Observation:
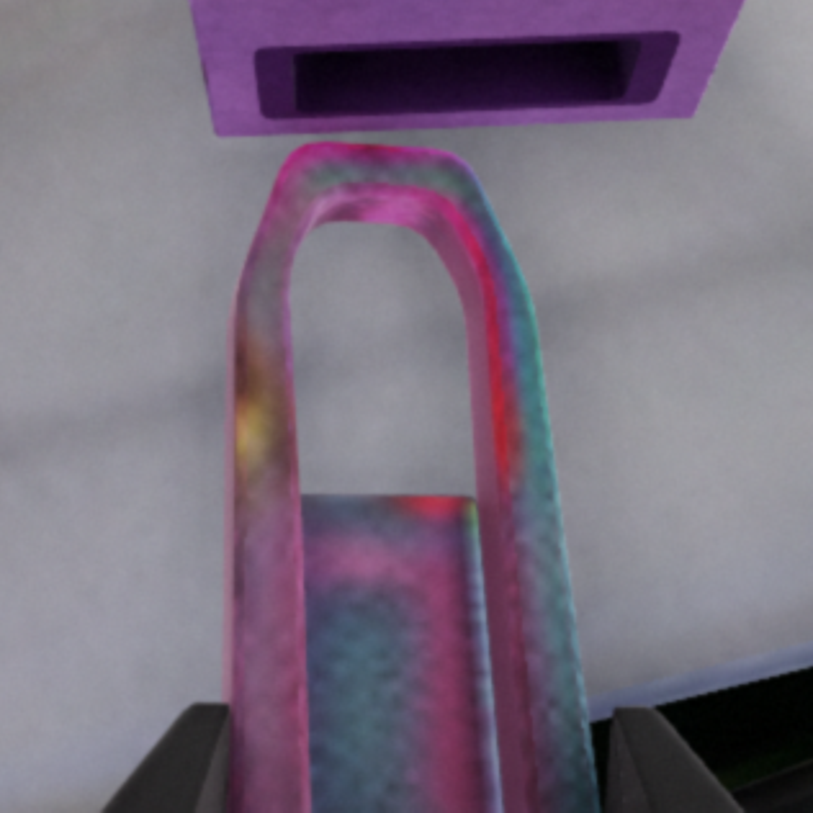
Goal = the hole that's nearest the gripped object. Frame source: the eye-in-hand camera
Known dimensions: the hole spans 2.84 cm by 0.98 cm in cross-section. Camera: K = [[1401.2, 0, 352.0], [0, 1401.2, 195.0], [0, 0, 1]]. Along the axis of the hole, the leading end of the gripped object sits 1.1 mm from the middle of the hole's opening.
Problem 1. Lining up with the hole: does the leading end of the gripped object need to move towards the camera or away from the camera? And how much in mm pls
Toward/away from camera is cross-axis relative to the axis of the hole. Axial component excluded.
towards, 11.6 mm
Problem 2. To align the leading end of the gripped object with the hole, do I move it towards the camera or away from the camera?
towards
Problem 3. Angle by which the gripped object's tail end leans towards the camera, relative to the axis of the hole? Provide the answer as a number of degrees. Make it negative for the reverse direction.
0
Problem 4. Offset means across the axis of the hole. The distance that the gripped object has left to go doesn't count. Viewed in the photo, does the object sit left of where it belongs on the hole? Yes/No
Yes
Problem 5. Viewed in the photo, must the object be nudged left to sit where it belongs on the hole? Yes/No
No
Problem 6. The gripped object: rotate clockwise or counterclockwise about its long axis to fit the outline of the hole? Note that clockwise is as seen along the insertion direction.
counterclockwise
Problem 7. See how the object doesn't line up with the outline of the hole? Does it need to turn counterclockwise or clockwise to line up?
counterclockwise
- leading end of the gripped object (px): (371, 159)
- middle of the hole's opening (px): (463, 77)
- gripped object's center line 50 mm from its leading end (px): (406, 751)
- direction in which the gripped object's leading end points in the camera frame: [-0.05, -0.90, 0.43]
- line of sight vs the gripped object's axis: 63 degrees
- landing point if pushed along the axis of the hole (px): (371, 149)
